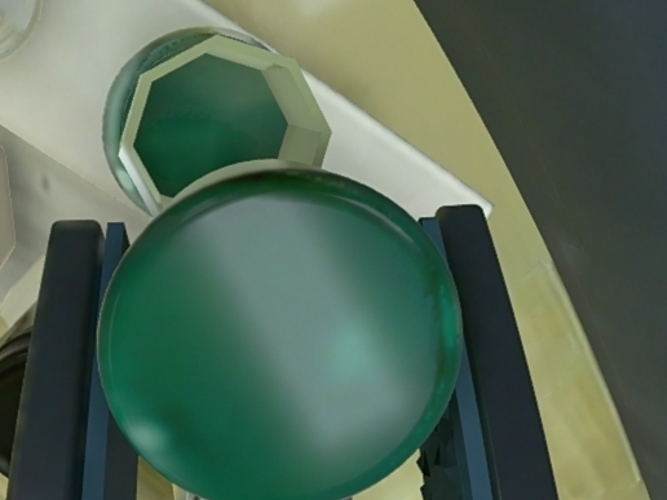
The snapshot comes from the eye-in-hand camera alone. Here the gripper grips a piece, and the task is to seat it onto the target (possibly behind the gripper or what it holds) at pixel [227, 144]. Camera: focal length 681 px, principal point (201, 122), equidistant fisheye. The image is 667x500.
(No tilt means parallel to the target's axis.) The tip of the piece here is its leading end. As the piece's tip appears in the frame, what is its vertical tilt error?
Tip tilted down

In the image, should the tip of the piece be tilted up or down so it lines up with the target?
up

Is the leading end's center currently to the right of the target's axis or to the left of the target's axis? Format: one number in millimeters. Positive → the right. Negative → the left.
+3.9

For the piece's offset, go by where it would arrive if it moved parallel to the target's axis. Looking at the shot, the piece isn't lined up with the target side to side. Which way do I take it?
Left

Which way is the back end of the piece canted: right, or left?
It's canted left.

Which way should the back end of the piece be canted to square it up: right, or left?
It should be canted right.

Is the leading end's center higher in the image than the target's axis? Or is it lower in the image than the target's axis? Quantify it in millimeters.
18.2 mm lower

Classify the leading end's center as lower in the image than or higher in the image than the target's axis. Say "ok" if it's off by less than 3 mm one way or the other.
lower

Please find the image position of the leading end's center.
(269, 297)

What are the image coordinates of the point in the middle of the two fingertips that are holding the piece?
(268, 262)

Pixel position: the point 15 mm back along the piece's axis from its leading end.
(278, 334)

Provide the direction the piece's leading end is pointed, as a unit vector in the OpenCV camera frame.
[0.04, 0.00, 1.00]

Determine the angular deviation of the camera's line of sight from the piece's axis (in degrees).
15

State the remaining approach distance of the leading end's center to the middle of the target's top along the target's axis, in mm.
Hard to tell when looking along the axis: probably 1 to 12 mm. A look from the side would help.

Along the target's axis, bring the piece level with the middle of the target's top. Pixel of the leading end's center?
(255, 274)
